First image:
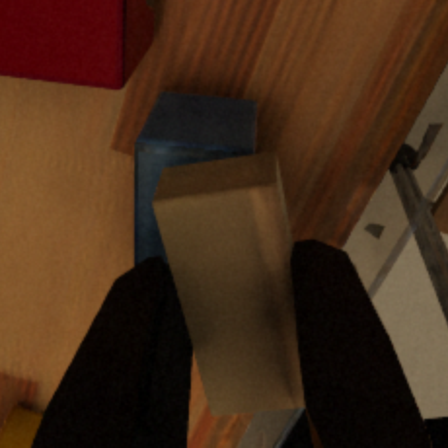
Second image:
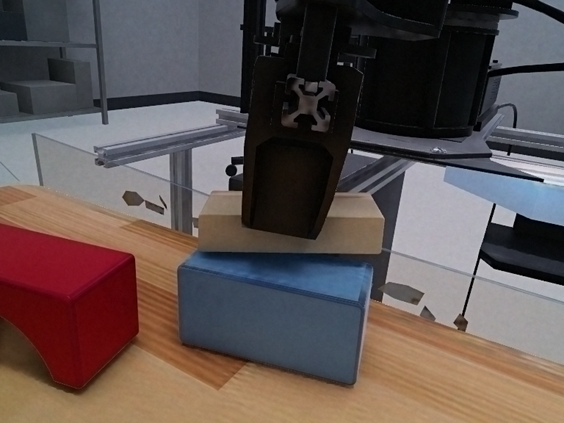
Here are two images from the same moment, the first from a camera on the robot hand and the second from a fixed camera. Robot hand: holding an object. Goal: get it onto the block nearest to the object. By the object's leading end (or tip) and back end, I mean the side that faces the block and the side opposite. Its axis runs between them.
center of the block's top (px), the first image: [188, 254]
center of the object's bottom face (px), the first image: [243, 269]
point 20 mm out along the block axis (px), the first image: [173, 321]
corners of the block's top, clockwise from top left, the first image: [131, 142], [256, 155], [235, 347], [131, 336]
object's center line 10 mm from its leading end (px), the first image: [241, 300]
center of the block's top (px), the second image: [278, 263]
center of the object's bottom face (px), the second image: [289, 237]
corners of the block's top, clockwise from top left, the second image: [175, 265], [212, 232], [373, 262], [365, 305]
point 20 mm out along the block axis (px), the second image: [282, 207]
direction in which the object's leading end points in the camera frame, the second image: [-0.01, 0.94, 0.35]
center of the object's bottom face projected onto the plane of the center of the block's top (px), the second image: [288, 246]
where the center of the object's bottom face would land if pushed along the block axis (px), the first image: [244, 258]

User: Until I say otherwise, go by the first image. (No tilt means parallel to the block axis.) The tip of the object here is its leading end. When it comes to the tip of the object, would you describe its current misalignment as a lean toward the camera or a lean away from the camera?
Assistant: Away

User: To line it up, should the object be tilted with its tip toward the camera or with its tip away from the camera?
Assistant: Tilt it 4° with its tip toward the camera.

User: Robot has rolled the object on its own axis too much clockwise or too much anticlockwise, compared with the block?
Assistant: anticlockwise

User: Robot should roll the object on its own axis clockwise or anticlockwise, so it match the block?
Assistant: clockwise

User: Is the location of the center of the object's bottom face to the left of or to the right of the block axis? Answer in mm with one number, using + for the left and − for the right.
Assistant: -14

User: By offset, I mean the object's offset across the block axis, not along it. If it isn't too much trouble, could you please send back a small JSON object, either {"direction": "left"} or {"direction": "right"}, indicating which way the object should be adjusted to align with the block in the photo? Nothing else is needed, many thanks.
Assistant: {"direction": "left"}
